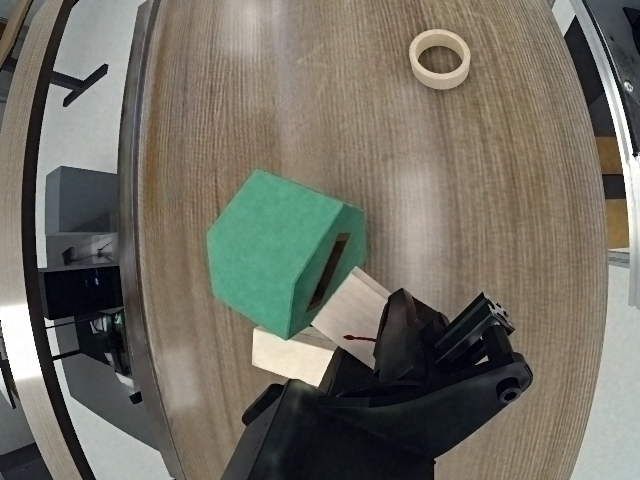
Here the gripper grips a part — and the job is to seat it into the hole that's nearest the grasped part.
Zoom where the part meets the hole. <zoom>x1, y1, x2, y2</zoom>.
<zoom>280, 210, 430, 360</zoom>
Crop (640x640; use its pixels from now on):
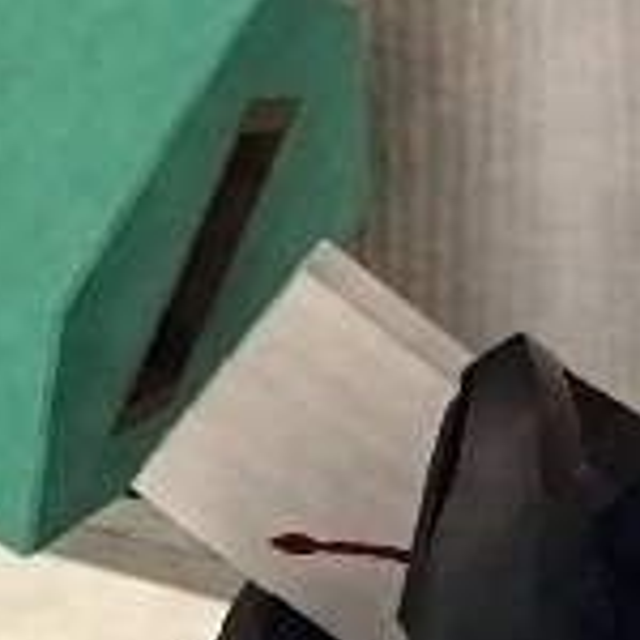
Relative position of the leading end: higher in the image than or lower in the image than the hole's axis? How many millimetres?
7.6 mm lower
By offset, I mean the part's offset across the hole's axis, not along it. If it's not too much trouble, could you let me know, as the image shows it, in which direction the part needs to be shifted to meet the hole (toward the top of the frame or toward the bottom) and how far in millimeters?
Toward the top of the frame, 7.6 mm
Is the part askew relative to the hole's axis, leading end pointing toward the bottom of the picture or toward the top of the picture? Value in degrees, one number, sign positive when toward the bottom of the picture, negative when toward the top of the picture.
-11
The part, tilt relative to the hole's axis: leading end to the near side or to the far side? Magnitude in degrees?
13 degrees to the near side
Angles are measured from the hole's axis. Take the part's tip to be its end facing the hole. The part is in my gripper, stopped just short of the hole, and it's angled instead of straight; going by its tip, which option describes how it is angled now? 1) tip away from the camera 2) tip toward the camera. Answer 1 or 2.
2
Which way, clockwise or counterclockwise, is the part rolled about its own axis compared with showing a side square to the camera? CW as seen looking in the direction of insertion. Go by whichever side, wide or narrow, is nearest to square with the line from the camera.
counterclockwise
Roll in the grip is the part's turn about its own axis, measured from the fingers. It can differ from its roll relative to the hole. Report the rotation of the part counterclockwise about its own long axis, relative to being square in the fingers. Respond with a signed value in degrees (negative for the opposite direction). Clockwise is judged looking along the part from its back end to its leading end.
-11
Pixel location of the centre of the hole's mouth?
[207, 265]
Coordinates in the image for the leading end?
[226, 360]
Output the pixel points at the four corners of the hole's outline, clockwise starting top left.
[240, 132], [285, 129], [178, 379], [124, 408]
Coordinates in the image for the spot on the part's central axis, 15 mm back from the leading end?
[345, 452]
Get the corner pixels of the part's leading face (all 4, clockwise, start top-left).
[323, 235], [303, 267], [126, 488], [161, 438]
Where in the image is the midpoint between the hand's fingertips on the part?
[464, 515]
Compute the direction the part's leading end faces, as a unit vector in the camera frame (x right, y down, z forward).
[-0.79, -0.61, 0.11]
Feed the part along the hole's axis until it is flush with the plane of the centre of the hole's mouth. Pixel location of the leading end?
[172, 332]
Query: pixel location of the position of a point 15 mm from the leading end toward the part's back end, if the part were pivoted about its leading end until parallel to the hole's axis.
[361, 429]
